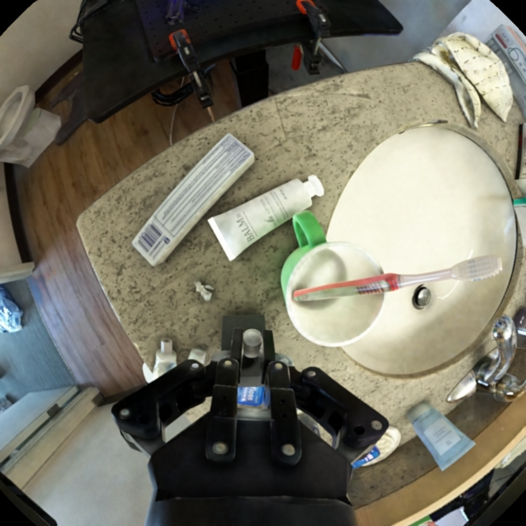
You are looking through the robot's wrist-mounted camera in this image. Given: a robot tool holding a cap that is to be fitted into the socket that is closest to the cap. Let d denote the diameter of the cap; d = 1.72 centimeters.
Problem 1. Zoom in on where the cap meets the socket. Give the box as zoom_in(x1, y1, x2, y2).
zoom_in(210, 290, 310, 390)
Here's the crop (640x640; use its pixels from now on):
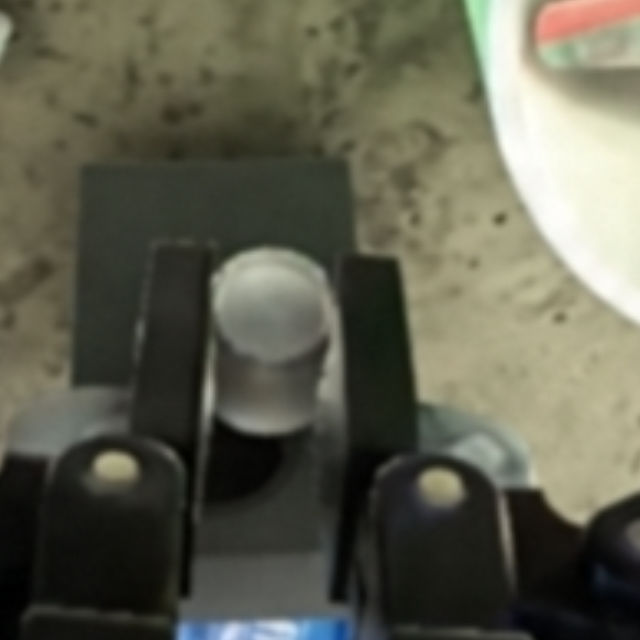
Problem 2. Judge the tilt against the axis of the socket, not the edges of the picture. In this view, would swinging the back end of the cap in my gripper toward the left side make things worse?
No
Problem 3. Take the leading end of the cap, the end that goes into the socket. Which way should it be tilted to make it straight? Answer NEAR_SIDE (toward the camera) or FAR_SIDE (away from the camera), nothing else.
NEAR_SIDE
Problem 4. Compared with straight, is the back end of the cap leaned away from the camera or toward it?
Toward the camera
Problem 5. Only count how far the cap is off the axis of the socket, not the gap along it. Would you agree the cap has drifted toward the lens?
Yes
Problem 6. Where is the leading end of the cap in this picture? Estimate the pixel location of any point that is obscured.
[266, 370]
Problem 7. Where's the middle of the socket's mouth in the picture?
[209, 436]
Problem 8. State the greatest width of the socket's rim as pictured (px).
157
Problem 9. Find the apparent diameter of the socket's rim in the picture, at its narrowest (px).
133
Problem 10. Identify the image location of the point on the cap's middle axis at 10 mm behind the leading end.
[270, 335]
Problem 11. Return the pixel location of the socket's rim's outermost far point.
[207, 370]
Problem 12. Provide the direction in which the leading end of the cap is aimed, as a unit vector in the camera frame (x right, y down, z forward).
[-0.09, 0.69, 0.72]
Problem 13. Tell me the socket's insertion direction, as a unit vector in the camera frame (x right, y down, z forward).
[-0.03, 0.79, 0.62]
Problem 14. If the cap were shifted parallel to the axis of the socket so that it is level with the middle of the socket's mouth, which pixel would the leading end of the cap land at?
[267, 443]
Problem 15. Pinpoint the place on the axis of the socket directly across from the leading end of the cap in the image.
[203, 362]
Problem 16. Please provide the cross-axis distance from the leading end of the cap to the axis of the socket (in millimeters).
7.6
